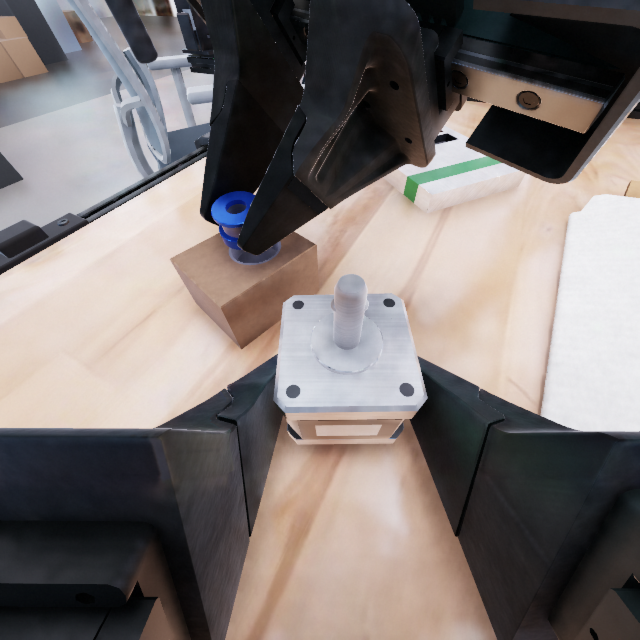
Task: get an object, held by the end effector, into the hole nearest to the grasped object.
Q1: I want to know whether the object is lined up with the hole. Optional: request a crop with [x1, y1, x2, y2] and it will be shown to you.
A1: [210, 170, 320, 280]
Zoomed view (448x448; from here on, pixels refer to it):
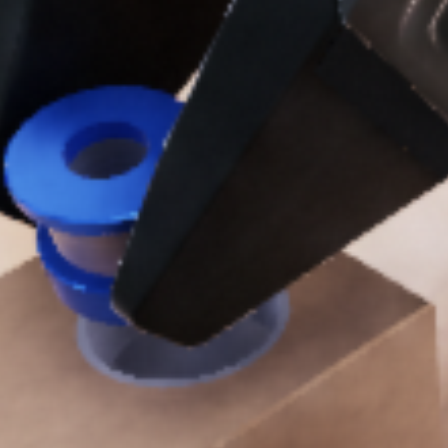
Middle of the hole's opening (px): (183, 315)
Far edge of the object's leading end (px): (126, 199)
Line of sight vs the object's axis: 49 deg
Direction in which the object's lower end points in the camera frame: [0.02, 0.49, 0.87]
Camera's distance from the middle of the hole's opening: 13.6 cm
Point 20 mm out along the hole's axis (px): (139, 153)
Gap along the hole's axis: 8.2 mm
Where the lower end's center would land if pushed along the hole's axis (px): (161, 320)

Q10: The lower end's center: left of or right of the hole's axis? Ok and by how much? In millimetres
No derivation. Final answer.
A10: 2.6 mm left

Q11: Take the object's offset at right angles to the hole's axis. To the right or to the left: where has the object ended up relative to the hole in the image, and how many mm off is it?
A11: To the left, 2.6 mm

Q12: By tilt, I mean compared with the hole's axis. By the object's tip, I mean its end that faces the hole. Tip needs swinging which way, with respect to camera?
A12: Toward the camera.

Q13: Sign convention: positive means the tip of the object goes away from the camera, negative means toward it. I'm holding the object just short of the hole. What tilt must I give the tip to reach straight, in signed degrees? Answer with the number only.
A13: -8

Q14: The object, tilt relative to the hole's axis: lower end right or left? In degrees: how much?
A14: 2 deg right
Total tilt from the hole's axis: 8 deg
